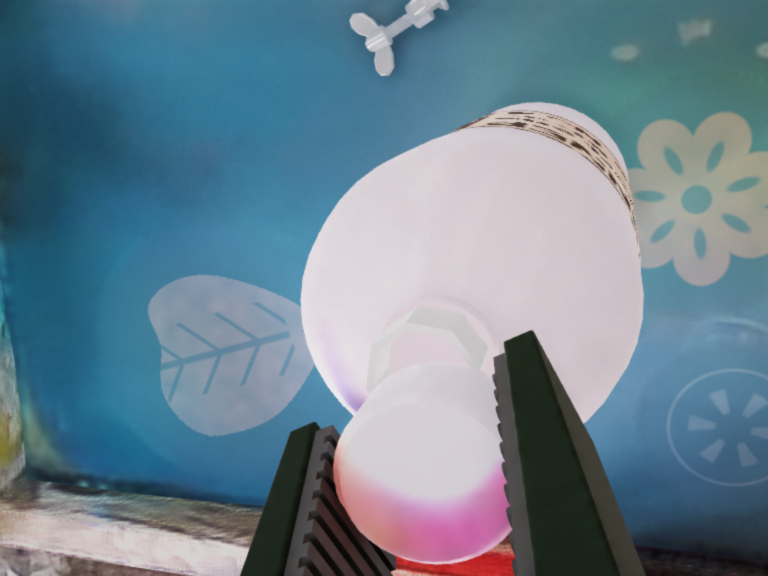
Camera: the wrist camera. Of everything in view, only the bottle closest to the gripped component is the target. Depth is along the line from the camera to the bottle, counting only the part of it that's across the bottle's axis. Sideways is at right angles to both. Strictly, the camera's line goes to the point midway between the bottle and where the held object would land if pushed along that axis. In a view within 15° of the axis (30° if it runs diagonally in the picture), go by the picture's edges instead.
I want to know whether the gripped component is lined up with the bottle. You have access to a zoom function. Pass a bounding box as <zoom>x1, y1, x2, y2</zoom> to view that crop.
<zoom>320, 206, 690, 576</zoom>
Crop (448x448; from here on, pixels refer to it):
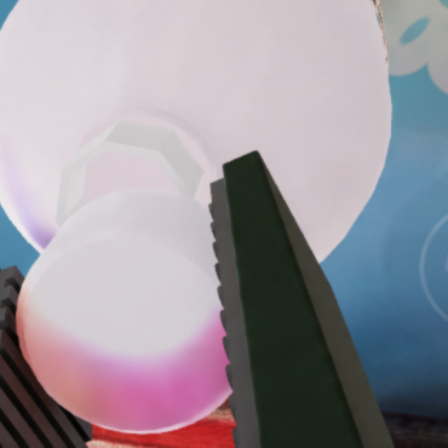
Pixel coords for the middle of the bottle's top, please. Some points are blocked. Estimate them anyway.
(123, 209)
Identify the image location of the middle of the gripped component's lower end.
(148, 285)
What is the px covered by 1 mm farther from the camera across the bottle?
5.9
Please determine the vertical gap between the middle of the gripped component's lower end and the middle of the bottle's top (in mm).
24.9
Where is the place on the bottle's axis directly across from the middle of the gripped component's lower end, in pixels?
(84, 275)
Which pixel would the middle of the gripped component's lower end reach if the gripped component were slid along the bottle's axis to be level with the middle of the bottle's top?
(177, 216)
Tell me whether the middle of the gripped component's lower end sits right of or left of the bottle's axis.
Right
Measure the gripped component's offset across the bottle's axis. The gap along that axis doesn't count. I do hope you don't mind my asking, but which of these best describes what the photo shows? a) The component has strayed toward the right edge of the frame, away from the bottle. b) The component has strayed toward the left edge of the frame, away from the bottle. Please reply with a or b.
a
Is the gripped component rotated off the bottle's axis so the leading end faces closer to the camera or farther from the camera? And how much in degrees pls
5° farther
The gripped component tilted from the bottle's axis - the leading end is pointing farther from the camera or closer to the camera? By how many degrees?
5° farther
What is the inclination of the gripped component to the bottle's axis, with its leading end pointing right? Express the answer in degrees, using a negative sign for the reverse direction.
0
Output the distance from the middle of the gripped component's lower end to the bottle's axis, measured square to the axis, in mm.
8.5
